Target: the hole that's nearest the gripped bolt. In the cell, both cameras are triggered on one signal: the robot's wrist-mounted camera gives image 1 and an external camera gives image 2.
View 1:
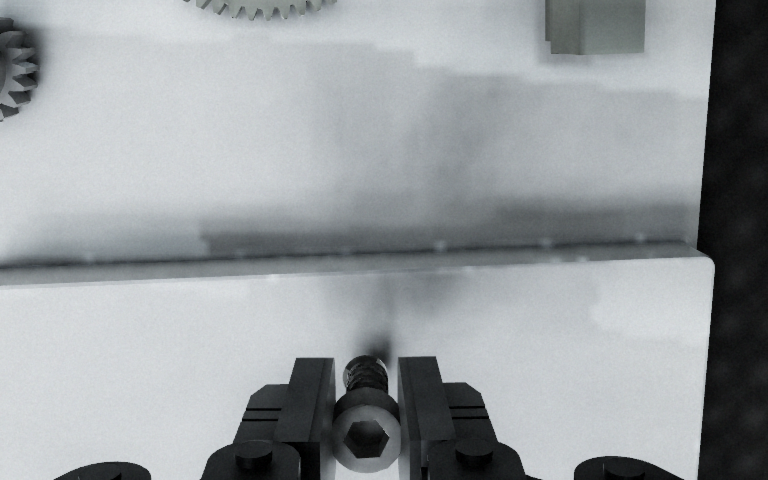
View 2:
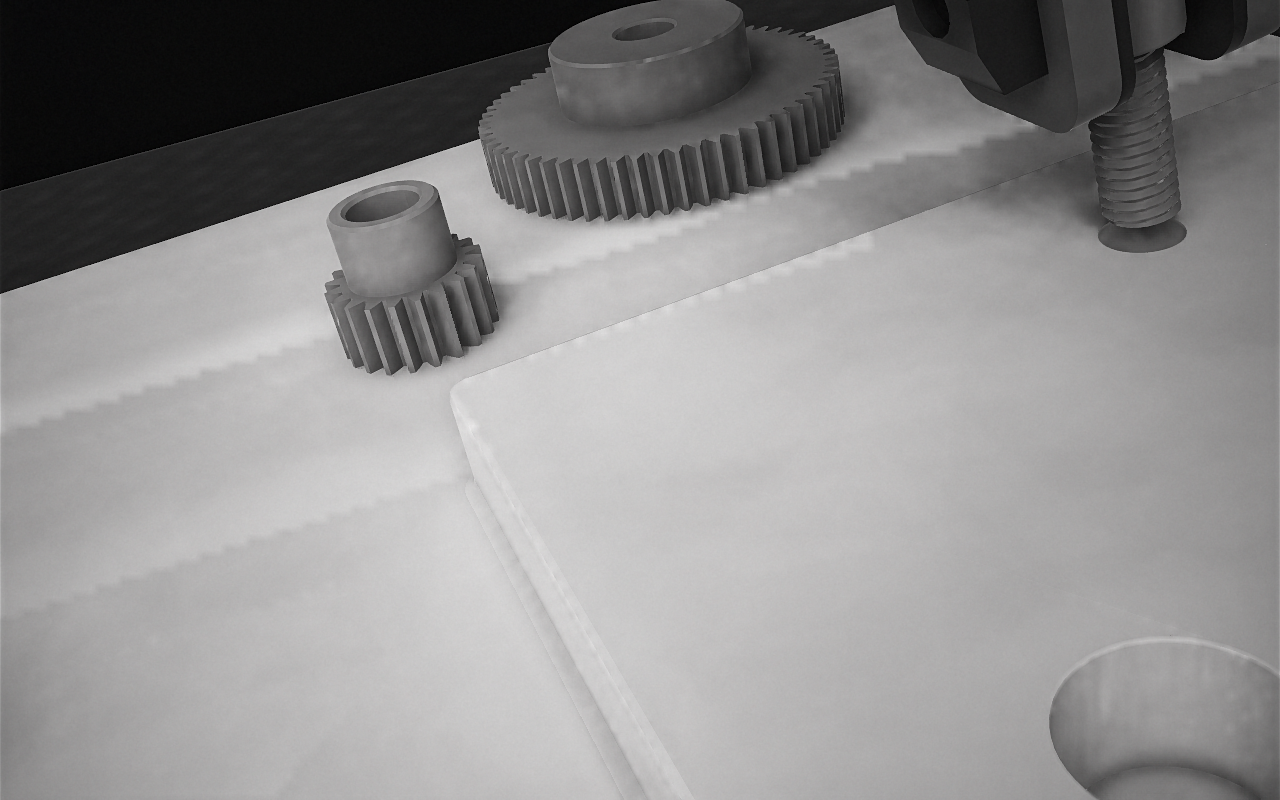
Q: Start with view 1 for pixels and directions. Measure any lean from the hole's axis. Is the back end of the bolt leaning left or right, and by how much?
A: Left, 6°
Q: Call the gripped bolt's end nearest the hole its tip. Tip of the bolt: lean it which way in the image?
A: Left
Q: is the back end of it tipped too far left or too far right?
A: left
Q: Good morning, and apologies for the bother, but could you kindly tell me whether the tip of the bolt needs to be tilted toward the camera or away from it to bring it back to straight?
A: Toward
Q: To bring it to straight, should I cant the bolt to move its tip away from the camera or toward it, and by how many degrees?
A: Tip toward the camera, 3°
